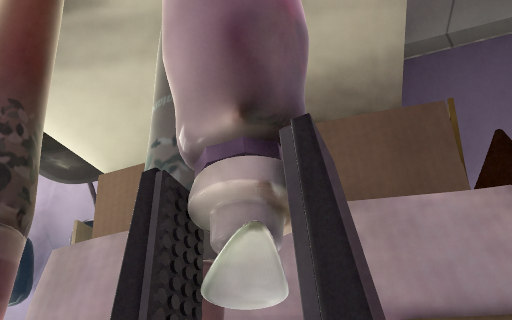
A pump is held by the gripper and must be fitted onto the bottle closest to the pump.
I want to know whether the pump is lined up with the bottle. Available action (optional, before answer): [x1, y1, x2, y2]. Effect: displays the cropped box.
[110, 80, 350, 320]
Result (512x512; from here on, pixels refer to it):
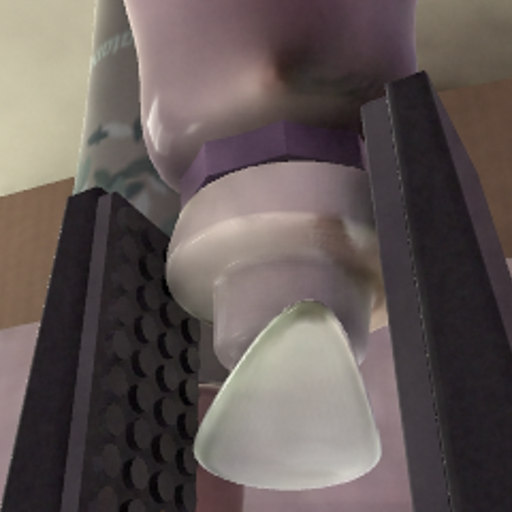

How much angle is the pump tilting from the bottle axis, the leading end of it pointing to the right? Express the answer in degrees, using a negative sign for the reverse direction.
+5.2

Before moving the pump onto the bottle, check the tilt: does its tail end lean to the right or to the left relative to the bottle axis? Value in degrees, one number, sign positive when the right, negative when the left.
-5.2

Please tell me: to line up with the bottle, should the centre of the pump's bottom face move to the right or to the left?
Left

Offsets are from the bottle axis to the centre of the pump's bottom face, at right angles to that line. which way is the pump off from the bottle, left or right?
right

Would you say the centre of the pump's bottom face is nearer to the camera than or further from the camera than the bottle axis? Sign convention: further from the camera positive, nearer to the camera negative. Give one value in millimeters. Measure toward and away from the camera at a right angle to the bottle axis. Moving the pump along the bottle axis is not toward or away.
-2.1

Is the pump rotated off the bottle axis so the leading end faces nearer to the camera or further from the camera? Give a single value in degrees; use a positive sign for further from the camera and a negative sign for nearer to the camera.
+9.8

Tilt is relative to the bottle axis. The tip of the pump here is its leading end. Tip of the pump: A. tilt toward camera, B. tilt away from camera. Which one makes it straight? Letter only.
A
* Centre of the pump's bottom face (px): (302, 234)
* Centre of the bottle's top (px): (284, 207)
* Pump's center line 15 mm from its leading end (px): (300, 343)
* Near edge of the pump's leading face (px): (298, 153)
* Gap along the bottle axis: 4.9 mm
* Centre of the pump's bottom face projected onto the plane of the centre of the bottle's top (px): (298, 199)
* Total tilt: 11.1°
